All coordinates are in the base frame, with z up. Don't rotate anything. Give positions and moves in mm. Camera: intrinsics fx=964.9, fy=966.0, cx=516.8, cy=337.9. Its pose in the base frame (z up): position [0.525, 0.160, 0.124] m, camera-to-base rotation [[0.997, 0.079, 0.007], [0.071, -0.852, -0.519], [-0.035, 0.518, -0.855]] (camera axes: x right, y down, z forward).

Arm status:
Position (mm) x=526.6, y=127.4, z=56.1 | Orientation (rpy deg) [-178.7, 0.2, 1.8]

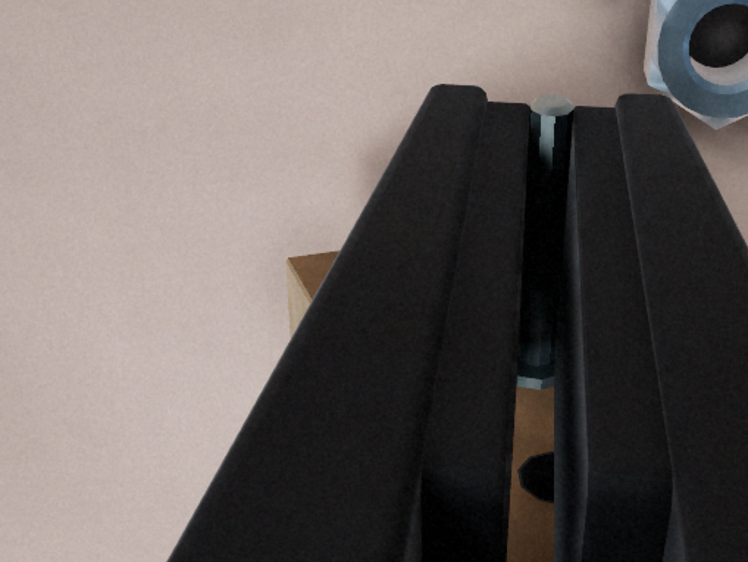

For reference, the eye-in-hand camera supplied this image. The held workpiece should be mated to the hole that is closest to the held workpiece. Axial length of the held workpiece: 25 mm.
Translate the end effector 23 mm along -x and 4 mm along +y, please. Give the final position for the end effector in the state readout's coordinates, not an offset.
x=503.6, y=131.4, z=56.1
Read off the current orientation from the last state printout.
[-178.7, 0.2, 1.8]
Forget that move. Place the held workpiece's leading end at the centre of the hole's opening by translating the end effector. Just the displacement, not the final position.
x=3.1, y=-11.7, z=-1.5
